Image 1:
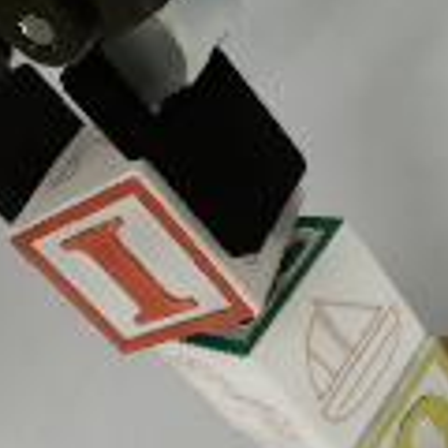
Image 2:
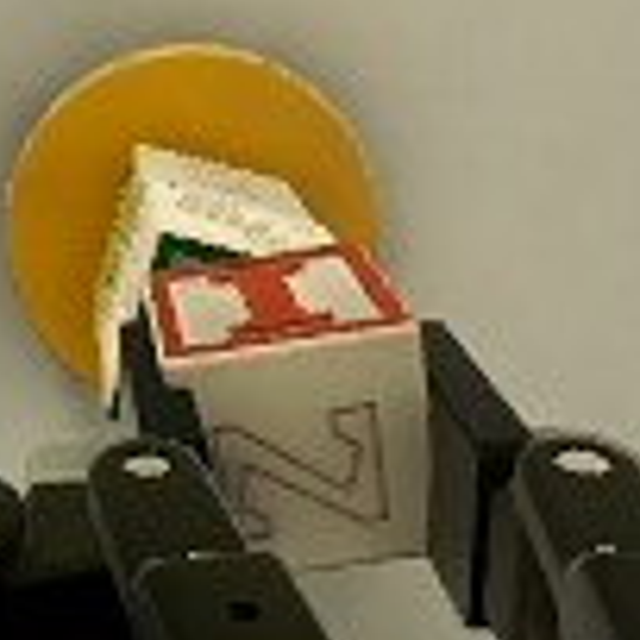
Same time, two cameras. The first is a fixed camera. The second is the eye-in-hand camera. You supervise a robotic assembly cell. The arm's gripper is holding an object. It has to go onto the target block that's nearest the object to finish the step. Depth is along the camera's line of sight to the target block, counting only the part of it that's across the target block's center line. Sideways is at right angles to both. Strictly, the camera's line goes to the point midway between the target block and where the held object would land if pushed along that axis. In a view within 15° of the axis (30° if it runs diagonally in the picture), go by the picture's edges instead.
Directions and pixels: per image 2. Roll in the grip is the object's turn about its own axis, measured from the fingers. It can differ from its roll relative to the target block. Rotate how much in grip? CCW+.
-9°
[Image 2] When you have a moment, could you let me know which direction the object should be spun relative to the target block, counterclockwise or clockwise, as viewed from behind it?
Clockwise
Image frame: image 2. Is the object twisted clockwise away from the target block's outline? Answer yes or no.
No
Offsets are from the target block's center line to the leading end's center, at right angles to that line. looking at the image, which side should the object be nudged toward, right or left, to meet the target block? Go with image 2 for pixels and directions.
left
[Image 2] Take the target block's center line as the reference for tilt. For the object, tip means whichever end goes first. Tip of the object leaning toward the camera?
Yes
